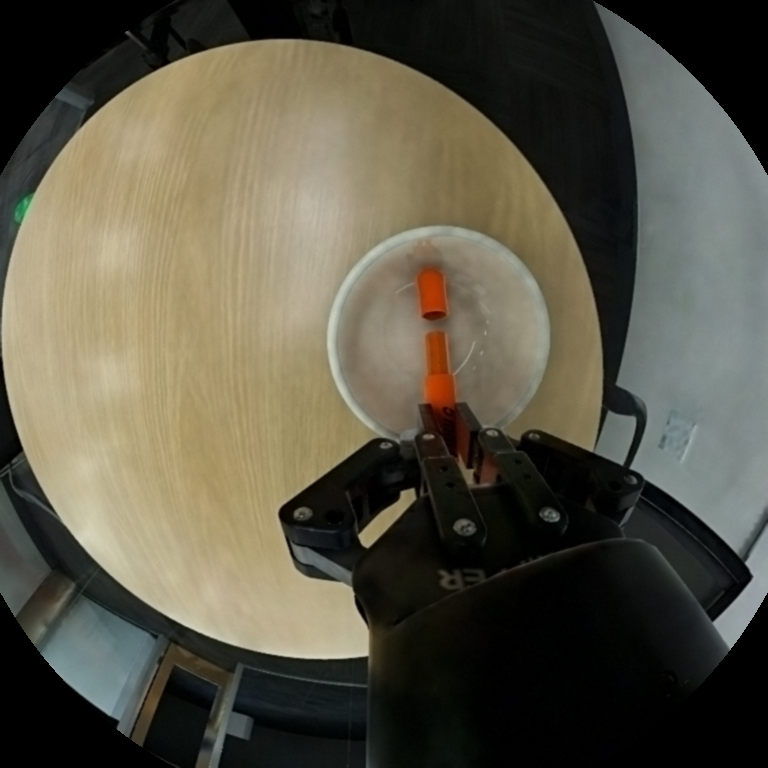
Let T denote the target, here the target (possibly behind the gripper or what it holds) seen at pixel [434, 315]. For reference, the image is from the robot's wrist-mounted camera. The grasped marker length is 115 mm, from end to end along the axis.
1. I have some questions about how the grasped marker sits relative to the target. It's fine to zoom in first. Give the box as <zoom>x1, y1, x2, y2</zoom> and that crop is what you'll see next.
<zoom>390, 300, 500, 410</zoom>
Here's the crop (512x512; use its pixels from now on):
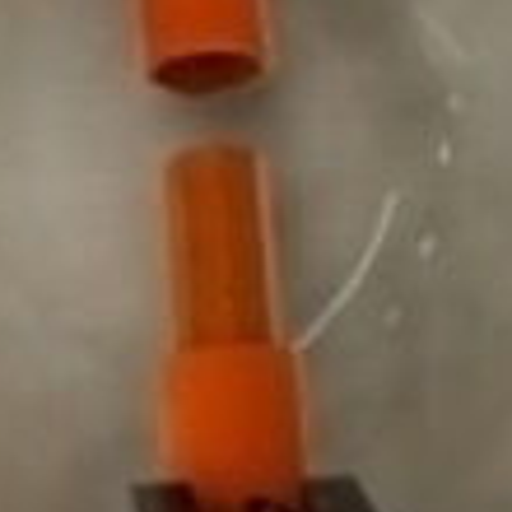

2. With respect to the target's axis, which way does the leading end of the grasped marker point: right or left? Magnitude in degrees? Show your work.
Leading end at [214, 164]
30 mm back along its center line: [231, 385]
If it were straight, that would be at [234, 389]
The difference has a component of 2.0 px left
At about 7.87 px/mm, that's 2.0 / 7.87 = 0.3 mm
Its rear end leans asin(0.3 / 30) = 1° that way, so its leading end points right
Answer: 1° right

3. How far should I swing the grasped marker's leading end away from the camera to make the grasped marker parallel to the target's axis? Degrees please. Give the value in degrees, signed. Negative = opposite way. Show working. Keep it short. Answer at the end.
If it were straight, the grasped marker would be seen about 72° from end-on
It's seen about 68° from end-on
Its rear end leans 72 - 68 = 4° toward the camera, so its leading end points away from the camera
Answer: -4

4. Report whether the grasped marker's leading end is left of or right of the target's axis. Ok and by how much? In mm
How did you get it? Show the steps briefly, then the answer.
Leading end at [214, 164], target at [207, 72]
Gap along the axis ≈ 13.0 mm
Pushed straight in, it lands at [205, 73]
Its miss has a component of 2.1 px left
Scale that way ≈ 7.41 px/mm
Offset = 2.1 / 7.41 = 0.3 mm
Answer: 0.3 mm left
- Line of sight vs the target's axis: 68°
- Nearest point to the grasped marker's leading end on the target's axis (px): [216, 163]
